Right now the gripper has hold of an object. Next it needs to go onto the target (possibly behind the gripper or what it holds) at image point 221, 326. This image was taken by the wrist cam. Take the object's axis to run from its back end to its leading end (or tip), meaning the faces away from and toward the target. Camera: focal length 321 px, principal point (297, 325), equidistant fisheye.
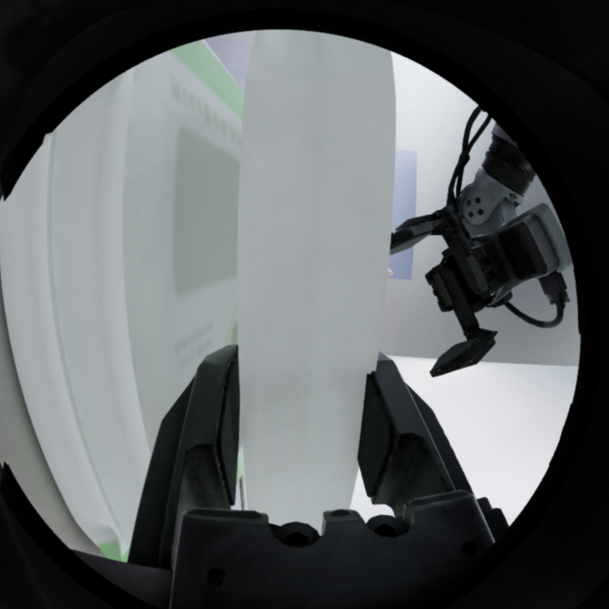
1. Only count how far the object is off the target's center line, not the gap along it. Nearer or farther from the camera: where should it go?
farther
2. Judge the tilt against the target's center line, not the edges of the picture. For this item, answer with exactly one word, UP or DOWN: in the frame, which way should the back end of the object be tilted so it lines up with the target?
DOWN
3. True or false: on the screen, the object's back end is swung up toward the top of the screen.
True
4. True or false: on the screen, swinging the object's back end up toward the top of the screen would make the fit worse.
True
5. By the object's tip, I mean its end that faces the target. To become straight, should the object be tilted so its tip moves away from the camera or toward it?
It should be tilted so its tip moves away from the camera.
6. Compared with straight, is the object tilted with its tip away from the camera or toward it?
It's tilted with its tip toward the camera.
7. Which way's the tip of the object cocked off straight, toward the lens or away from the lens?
Toward
